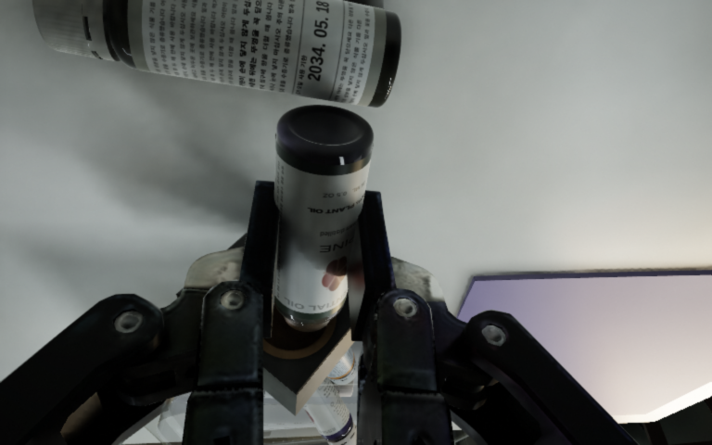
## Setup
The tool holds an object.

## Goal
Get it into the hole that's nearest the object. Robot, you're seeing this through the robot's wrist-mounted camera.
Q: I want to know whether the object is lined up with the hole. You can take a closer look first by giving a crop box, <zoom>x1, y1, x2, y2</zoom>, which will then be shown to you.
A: <zoom>90, 65, 470, 445</zoom>
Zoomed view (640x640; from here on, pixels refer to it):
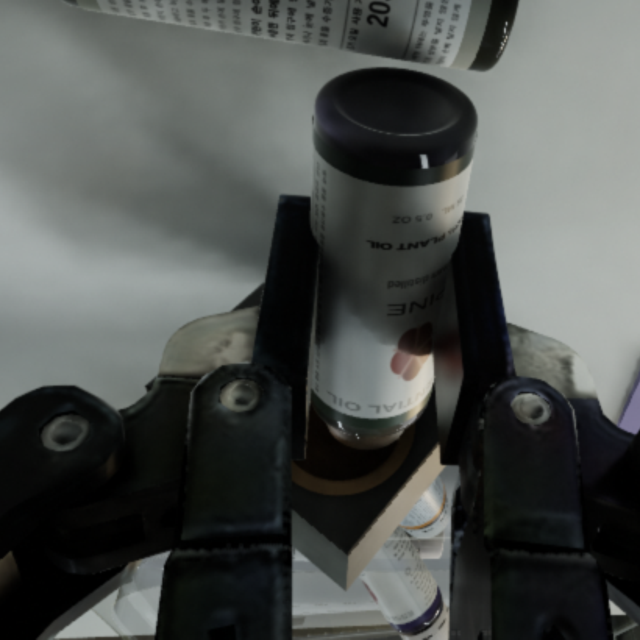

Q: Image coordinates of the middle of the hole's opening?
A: (340, 421)

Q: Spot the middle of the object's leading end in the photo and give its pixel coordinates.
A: (366, 416)

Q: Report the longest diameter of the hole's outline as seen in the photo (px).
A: 122 px

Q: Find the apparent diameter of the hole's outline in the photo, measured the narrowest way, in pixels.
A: 112 px

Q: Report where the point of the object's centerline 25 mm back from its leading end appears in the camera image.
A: (375, 327)

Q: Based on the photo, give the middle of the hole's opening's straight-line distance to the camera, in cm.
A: 16.2 cm

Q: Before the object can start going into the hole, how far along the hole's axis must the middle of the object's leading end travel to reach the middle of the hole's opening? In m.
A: 0.003 m

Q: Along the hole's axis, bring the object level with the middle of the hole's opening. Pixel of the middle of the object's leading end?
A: (365, 423)

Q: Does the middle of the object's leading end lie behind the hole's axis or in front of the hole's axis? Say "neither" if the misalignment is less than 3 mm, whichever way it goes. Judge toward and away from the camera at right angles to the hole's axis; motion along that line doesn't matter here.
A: neither

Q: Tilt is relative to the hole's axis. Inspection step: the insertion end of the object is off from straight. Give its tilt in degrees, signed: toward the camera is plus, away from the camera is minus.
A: 15°

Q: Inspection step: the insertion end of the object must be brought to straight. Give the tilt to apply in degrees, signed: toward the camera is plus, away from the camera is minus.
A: -15°
